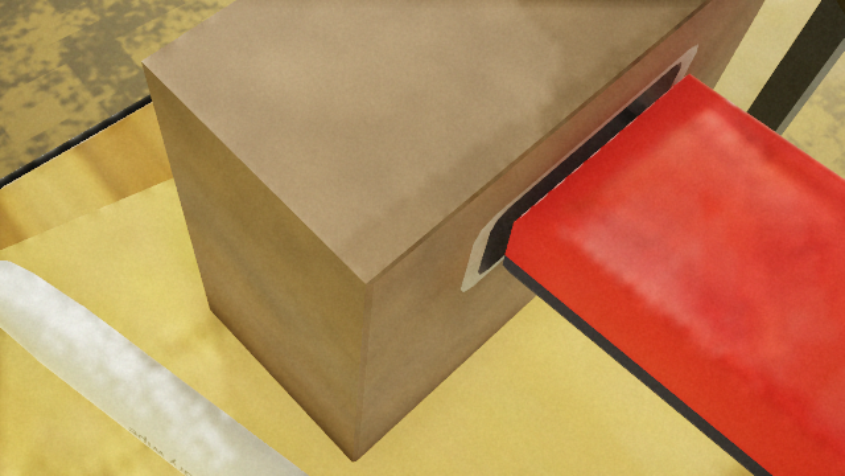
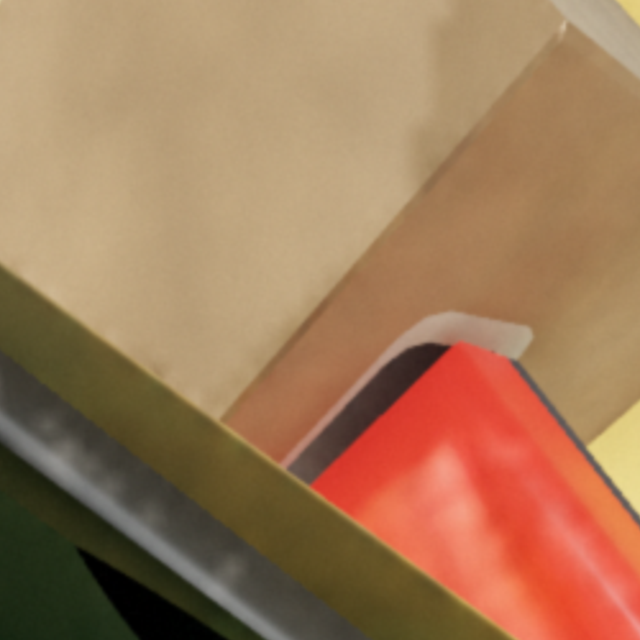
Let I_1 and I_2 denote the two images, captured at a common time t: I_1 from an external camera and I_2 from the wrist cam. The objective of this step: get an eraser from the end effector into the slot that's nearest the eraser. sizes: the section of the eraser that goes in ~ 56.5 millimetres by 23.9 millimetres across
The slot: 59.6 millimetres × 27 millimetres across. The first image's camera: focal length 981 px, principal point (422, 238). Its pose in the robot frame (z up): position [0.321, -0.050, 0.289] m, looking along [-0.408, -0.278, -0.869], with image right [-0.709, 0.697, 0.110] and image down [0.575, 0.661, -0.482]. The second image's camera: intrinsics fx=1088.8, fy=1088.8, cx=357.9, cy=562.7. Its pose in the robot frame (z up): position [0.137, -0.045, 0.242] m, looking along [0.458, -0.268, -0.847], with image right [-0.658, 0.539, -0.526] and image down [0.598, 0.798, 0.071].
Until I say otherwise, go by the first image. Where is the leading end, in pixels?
(594, 167)
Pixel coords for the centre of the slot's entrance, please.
(580, 168)
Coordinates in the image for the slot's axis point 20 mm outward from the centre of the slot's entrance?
(653, 230)
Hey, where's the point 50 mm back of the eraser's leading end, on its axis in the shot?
(792, 316)
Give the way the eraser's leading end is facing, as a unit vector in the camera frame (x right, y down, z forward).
[-0.72, -0.61, 0.33]
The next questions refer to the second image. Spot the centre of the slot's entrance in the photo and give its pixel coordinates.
(314, 499)
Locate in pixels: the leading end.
(338, 493)
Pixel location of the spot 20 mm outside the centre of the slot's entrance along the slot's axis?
(395, 619)
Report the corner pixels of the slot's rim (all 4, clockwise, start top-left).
(408, 339), (513, 354), (248, 612), (125, 638)
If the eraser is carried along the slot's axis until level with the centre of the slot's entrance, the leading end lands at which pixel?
(333, 485)
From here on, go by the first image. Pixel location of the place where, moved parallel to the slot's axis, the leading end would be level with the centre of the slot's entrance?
(589, 162)
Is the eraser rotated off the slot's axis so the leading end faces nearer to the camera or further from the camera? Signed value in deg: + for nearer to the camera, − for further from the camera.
-3
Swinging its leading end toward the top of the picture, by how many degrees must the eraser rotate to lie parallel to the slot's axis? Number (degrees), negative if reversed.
+4
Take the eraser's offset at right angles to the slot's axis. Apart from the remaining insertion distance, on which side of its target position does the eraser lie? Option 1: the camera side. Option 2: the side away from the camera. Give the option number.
2
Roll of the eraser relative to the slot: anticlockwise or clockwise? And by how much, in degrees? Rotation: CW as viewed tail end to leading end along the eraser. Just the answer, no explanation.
clockwise, 3°
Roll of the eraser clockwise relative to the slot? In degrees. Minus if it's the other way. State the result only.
+3
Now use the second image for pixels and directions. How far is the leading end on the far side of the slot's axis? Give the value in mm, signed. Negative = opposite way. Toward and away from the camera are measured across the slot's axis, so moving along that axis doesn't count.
-1
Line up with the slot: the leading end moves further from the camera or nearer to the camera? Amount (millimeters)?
further, 1 mm
